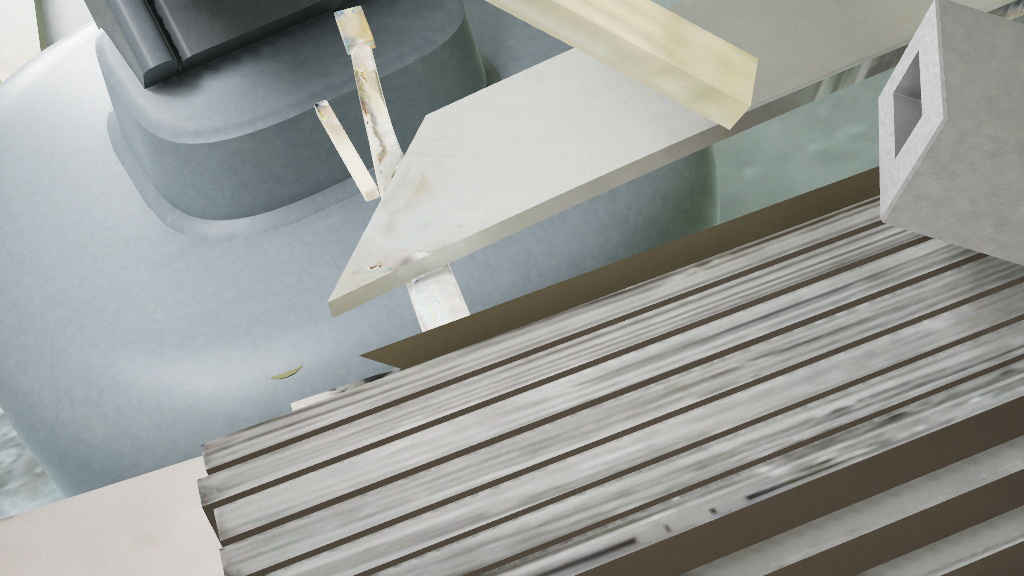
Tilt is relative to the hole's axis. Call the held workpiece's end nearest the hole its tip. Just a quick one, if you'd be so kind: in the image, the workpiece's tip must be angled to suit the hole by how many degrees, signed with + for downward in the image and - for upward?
-11°
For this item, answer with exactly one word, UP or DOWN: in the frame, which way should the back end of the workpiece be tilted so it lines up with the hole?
DOWN
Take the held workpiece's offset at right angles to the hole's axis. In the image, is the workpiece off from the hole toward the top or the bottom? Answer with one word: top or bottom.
bottom
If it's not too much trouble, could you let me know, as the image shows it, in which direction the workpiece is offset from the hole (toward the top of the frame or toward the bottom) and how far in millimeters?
Toward the bottom of the frame, 6.4 mm
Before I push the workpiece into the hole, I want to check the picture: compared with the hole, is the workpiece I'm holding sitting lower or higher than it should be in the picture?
lower
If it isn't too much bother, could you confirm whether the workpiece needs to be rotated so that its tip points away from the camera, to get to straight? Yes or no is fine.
No
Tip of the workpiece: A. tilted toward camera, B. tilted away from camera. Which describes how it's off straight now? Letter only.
B
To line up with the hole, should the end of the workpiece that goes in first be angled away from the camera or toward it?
toward
